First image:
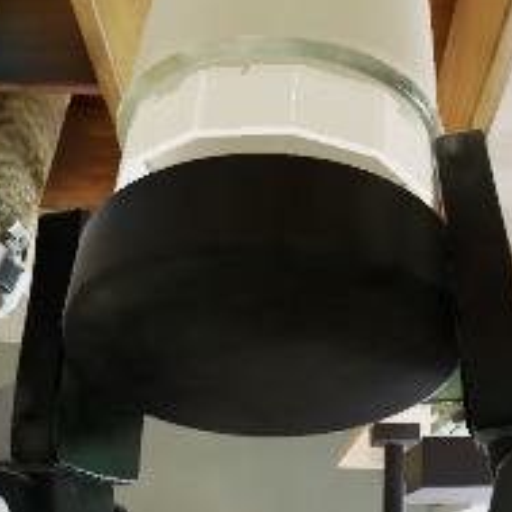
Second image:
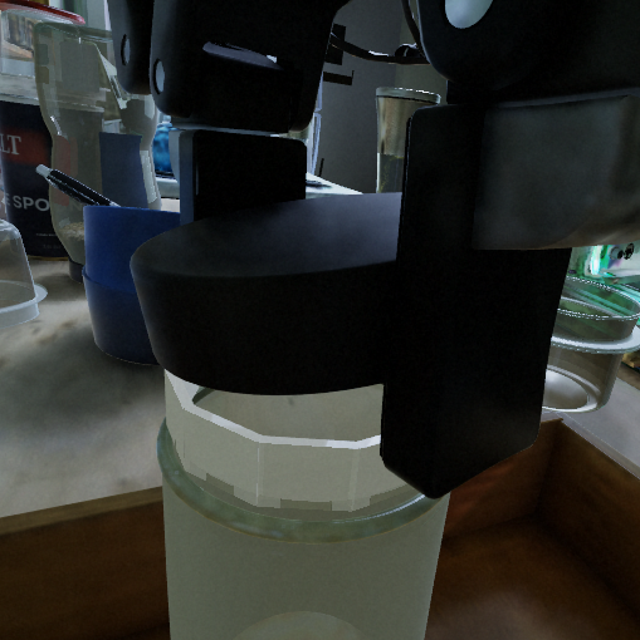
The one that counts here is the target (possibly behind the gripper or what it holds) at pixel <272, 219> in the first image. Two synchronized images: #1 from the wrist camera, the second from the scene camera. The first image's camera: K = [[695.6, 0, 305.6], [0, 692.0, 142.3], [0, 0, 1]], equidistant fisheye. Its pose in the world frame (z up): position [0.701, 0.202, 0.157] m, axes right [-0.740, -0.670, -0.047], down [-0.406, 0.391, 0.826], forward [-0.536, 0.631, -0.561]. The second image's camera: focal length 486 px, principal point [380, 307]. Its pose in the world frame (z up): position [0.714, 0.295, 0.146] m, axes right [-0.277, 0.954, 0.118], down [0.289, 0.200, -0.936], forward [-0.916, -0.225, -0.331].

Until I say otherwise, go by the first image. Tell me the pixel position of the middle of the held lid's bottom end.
[267, 281]

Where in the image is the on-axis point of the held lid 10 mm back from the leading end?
[264, 345]

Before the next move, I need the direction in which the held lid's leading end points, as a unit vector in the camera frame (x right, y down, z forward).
[0.00, -0.70, 0.72]

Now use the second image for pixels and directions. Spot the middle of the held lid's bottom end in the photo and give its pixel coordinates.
[331, 307]

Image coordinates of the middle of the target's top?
[321, 361]

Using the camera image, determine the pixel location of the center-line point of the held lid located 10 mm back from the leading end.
[323, 244]

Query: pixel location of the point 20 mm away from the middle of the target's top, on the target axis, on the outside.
[331, 236]

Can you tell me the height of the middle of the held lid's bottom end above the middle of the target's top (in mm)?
8.9 mm

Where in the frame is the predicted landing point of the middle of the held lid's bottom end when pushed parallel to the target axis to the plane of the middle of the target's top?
[327, 360]

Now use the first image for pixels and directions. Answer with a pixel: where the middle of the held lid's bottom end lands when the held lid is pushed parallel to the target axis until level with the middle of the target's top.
[272, 222]

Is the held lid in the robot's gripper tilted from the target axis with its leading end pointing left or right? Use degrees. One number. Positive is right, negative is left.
-2

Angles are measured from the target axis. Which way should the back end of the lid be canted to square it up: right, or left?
It should be canted left.

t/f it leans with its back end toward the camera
true

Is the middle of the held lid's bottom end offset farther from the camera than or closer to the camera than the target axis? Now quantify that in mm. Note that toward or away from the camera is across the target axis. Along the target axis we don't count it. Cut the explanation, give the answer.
farther, 1.0 mm

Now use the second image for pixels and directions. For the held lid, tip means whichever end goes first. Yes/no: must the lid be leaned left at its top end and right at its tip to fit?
no
